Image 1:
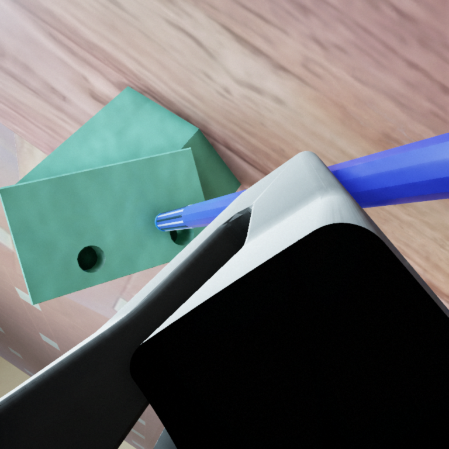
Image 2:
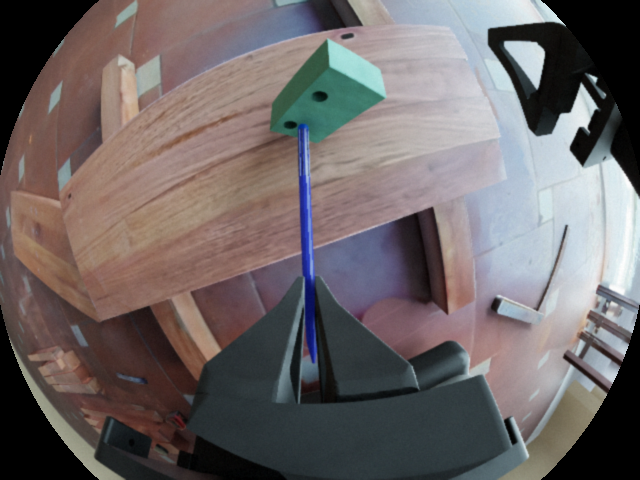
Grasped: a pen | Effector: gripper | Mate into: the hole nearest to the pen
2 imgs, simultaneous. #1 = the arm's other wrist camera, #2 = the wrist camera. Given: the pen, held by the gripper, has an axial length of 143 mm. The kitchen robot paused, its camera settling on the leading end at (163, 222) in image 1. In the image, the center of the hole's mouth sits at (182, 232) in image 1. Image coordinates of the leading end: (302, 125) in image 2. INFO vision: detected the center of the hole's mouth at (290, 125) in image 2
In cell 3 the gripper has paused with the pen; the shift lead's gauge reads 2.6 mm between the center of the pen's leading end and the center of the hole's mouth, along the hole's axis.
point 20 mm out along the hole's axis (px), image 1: (200, 230)
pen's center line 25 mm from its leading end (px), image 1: (181, 218)
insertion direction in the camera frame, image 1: [-0.40, 0.05, 0.92]
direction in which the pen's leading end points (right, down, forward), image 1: [-0.36, 0.04, 0.93]
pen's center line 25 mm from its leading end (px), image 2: (303, 159)
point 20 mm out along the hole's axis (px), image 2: (289, 151)
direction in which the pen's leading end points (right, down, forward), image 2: [-0.05, -0.99, 0.12]
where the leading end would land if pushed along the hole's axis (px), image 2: (302, 122)
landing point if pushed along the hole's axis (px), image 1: (161, 222)

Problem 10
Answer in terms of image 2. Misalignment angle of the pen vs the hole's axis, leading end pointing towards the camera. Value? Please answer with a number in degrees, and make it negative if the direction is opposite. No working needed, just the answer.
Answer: -2

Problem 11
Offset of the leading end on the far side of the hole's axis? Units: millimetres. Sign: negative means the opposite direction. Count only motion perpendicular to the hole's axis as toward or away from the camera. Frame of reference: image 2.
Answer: -3

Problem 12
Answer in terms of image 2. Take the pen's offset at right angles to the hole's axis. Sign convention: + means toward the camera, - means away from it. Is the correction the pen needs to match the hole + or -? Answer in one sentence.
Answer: The correction is -.

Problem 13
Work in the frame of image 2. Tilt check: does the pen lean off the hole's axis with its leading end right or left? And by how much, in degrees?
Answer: 1° left

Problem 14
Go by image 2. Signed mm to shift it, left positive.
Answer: 8 mm

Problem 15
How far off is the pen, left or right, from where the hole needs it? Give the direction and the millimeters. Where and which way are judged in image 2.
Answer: 8 mm right
